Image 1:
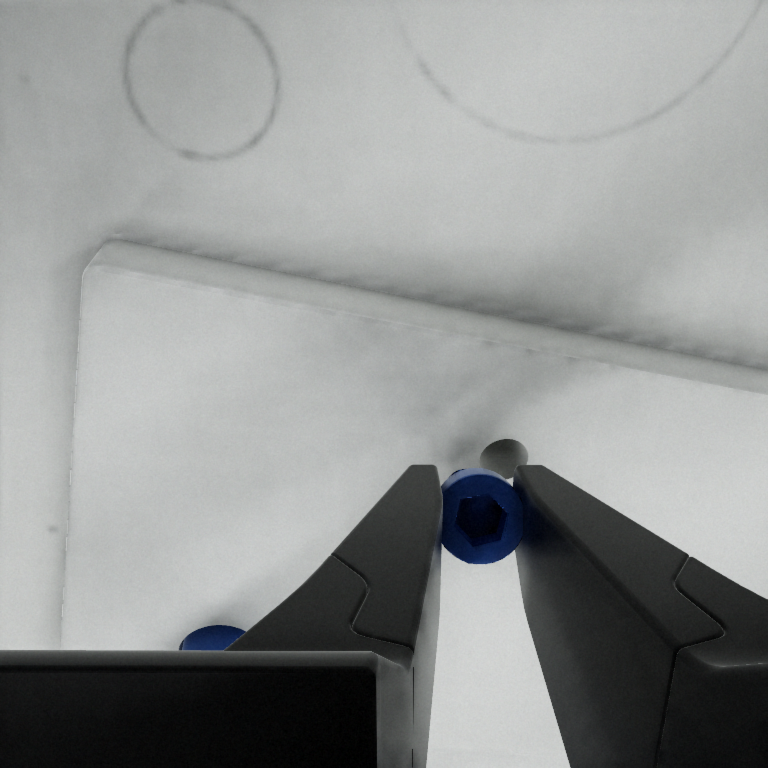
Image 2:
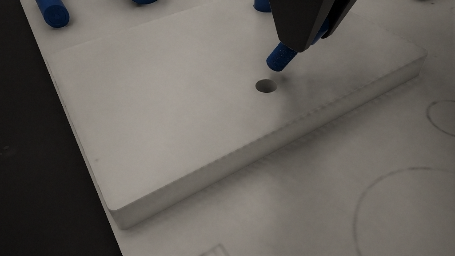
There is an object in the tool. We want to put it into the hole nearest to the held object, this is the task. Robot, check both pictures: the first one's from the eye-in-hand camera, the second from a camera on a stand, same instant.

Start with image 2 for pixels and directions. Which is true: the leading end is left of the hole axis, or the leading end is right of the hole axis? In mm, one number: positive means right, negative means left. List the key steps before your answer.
Leading end at [274, 64], hole at [266, 85]
Gap along the axis ≈ 5.5 mm
Pushed straight in, it lands at [273, 74]
Its miss has a component of 7.1 px right
Scale that way ≈ 2.35 px/mm
Offset = 7.1 / 2.35 = 3.0 mm
So: 3.0

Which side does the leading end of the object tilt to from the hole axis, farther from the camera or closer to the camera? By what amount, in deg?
farther, 13 degrees

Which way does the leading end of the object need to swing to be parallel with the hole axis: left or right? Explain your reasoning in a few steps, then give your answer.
Leading end at [274, 64]
10 mm back along its center line: [287, 49]
If it were straight, that would be at [275, 43]
The difference has a component of 11.7 px right
At about 2.52 px/mm, that's 11.7 / 2.52 = 4.6 mm
Its tail end leans asin(4.6 / 10) = 27° that way, so its leading end points left
So: right

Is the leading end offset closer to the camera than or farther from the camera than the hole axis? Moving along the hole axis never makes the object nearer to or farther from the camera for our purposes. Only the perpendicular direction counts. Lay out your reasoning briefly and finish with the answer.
Image 2: leading end at [274, 64], hole at [266, 85]
Image 1: leading end at [466, 491], hole at [503, 460]
Let g be the gap along the axis, d the offset away from image 2's camera, and s the offset to the right in image 2
s ≈ 3.0 mm
In image 2 it looks 9.1 mm out along the axis: 0.78 g + 0.62 d - 0.01 s = 9.1
In image 1 it looks -8.2 mm across the axis (right is positive): -0.96 d - 0.27 s = -8.2
Solving: g = 5.6 mm, d = 7.7 mm
So: farther

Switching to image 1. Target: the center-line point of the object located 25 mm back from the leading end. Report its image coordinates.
[478, 514]

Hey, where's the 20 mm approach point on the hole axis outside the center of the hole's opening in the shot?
[532, 531]

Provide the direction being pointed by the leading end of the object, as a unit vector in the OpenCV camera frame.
[0.04, 0.01, 1.00]

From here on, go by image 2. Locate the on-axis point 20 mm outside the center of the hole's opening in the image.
[268, 44]

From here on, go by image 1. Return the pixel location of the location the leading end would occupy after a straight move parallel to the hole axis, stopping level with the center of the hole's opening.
[460, 472]

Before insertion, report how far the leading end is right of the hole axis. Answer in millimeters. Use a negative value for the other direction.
-8.3

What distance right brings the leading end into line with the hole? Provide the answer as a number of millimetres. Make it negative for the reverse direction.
8.3
